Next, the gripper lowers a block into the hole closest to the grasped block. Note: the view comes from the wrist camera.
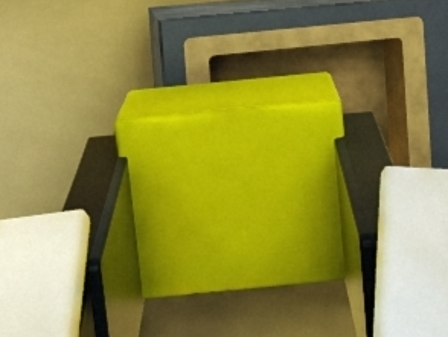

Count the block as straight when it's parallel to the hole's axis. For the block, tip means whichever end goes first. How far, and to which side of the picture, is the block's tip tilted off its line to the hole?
10° to the right

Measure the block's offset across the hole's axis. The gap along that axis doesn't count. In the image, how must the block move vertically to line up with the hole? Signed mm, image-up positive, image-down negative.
+3.9 mm

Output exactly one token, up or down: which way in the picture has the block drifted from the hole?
down

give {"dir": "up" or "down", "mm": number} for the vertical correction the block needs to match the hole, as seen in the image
{"dir": "up", "mm": 3.9}

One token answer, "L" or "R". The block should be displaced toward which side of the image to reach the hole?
R

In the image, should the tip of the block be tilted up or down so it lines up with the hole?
down

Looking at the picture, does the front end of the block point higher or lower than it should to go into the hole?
higher

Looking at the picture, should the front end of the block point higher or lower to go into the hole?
lower

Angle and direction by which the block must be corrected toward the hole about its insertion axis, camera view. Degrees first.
2° clockwise
